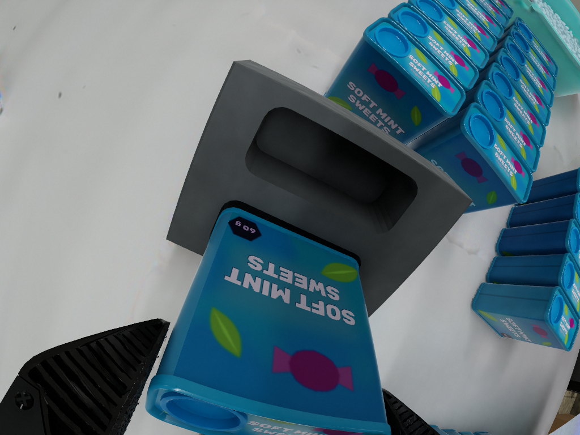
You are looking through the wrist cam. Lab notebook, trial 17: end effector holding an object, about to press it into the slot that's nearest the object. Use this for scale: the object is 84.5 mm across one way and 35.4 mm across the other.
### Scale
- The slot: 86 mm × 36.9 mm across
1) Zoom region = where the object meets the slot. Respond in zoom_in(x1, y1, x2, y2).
zoom_in(130, 105, 460, 435)
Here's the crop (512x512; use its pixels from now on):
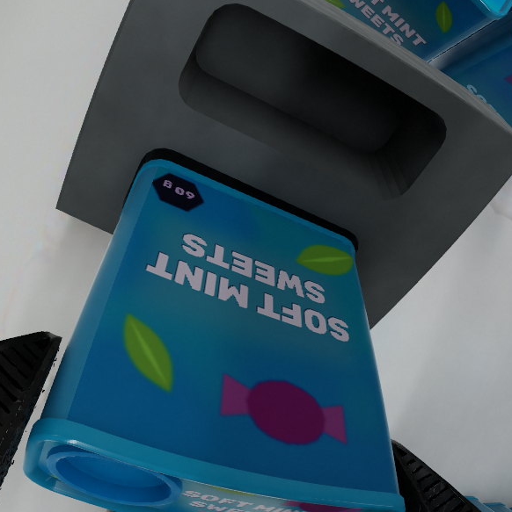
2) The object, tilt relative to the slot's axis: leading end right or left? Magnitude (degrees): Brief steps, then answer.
Leading end at (239, 237)
50 mm back along its center line: (230, 345)
If it were straight, that would be at (229, 346)
The difference has a component of 1.6 px right
At about 3.58 px/mm, that's 1.6 / 3.58 = 0.4 mm
Its back end leans asin(0.4 / 50) = 0° that way
Final answer: 0 degrees
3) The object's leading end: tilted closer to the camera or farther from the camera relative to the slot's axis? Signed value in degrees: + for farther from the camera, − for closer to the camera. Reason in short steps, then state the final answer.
If it were straight, the object would be seen about 39° from end-on
It's seen about 38° from end-on
Its back end leans 39 - 38 = 1° closer to the camera, so its leading end points farther from the camera
Final answer: 1
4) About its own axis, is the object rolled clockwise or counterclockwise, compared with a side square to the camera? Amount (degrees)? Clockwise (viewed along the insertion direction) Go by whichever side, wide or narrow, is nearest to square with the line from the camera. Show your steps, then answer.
Across its leading end, its midline runs from (130, 191) to (337, 276)
Square to the camera, that would run from (125, 226) to (353, 245)
So it's rolled about 22° clockwise
Final answer: clockwise, 22 degrees
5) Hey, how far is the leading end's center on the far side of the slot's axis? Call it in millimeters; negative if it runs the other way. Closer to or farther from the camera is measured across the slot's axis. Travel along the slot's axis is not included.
1.9
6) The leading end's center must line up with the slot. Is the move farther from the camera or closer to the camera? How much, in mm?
closer, 1.9 mm
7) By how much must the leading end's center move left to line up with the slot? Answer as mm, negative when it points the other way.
-0.7
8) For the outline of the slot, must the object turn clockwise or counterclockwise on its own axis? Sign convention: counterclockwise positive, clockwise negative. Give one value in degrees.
-1
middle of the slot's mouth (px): (241, 230)
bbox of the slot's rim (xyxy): [116, 139, 367, 301]
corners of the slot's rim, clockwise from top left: (150, 139), (367, 239), (315, 301), (116, 218)
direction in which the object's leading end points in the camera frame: [0.03, -0.50, 0.86]
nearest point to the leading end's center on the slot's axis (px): (241, 233)
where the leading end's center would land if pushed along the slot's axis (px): (239, 234)
